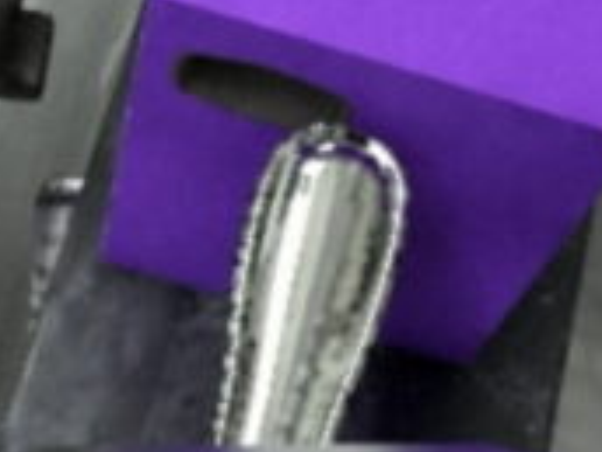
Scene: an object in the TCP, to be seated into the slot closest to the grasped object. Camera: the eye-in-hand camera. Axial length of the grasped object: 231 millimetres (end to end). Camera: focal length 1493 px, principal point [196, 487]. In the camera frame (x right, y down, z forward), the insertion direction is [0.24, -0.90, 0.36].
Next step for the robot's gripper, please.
Swing the object's tail end 8 degrees closer to the camera, pivoting on its leading end. Move the object 12.0 mm left and 1.2 mm closer to the camera. Then guide it straight in.

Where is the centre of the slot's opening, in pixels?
[261, 94]

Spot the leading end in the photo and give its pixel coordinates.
[347, 134]

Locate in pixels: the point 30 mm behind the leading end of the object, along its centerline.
[293, 347]

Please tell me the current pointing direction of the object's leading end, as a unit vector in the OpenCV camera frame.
[0.25, -0.94, 0.23]

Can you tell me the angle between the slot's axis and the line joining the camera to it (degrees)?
54 degrees

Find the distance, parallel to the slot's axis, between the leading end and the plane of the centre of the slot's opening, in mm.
1.7 mm

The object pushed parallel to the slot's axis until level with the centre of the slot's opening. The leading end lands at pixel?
[350, 123]

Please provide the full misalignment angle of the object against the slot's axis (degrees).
8 degrees
